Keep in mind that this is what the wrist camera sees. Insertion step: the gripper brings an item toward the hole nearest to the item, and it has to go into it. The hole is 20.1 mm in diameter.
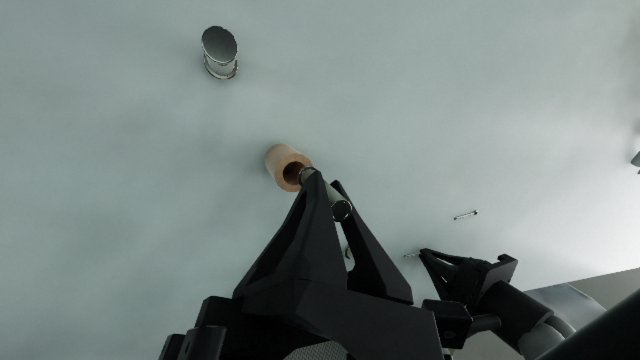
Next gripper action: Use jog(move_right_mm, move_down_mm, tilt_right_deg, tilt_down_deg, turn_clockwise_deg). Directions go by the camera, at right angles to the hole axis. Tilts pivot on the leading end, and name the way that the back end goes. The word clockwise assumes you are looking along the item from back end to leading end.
jog(-6.8, 0.3, 4, 1, 0)
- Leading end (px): (308, 176)
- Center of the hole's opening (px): (295, 173)
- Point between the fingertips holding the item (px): (322, 179)
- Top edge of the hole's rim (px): (294, 161)
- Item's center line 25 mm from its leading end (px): (318, 187)
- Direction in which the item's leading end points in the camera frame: [-0.32, -0.30, 0.90]
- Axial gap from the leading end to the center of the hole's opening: 12.8 mm
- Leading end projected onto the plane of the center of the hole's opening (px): (303, 172)
